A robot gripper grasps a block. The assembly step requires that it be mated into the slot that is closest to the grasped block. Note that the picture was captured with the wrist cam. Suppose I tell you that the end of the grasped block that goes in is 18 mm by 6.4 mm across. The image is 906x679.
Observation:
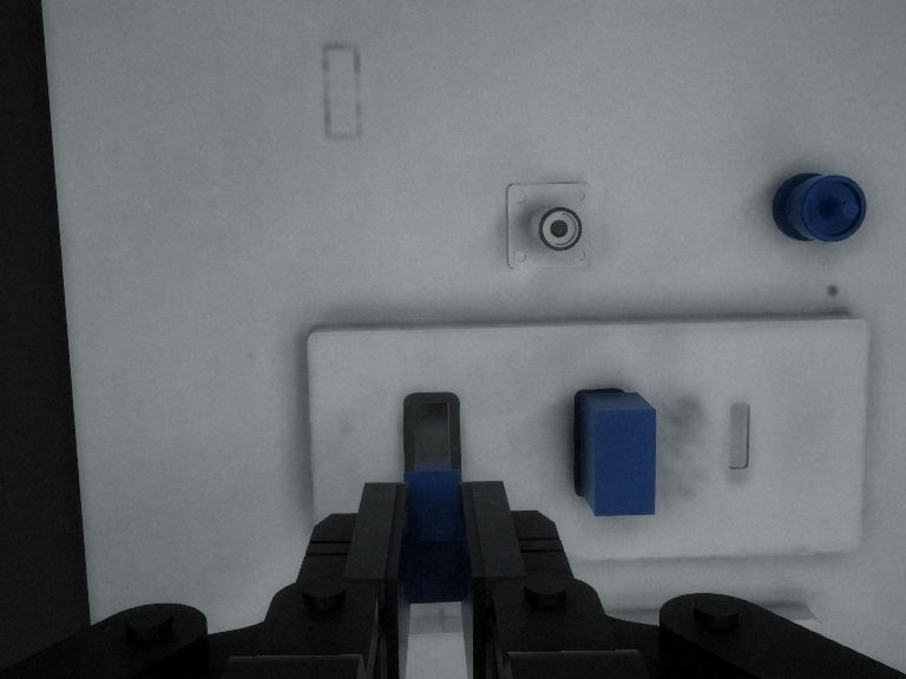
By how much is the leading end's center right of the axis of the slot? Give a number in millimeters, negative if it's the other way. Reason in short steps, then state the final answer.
Leading end at x=434, y=511, slot at x=432, y=448
Gap along the axis ≈ 32.8 mm
Pushed straight in, it lands at x=430, y=460
Its miss has a component of 2.4 px left
Scale that way ≈ 4.83 px/mm
Offset = 2.4 / 4.83 = 0.5 mm
Answer: -0.5
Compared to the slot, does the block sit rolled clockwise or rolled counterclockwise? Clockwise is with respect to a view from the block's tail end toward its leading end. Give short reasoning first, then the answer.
Across its leading end, its midline runs from x=416, y=512 to x=452, y=510
Matched to the slot, that would run from x=416, y=511 to x=452, y=510
So it's rolled about 2° counterclockwise
Answer: counterclockwise
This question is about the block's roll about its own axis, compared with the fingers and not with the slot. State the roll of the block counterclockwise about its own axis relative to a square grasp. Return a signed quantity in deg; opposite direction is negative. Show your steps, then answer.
Across its leading end, its midline runs from x=416, y=512 to x=452, y=510
Square in the fingers, that would run from x=416, y=511 to x=452, y=510
So it's rolled about 2° counterclockwise
Answer: 2
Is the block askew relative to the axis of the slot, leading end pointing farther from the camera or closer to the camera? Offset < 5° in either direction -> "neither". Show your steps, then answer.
Leading end at x=434, y=511
20 mm back along its center line: x=435, y=554
If it were straight, that would be at x=437, y=552
The difference has a component of 1.7 px farther from the camera
At about 6.16 px/mm, that's 1.7 / 6.16 = 0.3 mm
Its tail end leans asin(0.3 / 20) = 1° that way, so its leading end points closer to the camera
Answer: neither
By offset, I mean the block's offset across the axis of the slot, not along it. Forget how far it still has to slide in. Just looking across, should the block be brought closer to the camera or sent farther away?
closer
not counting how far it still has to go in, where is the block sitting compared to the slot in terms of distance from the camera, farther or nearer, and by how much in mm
farther, 2.5 mm
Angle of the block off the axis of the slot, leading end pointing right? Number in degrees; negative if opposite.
1
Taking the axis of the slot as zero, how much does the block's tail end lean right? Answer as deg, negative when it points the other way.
-1
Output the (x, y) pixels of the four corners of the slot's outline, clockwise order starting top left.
x=413, y=403, x=449, y=402, x=451, y=493, x=415, y=494
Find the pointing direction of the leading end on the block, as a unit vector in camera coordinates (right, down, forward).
[-0.02, -0.17, 0.99]
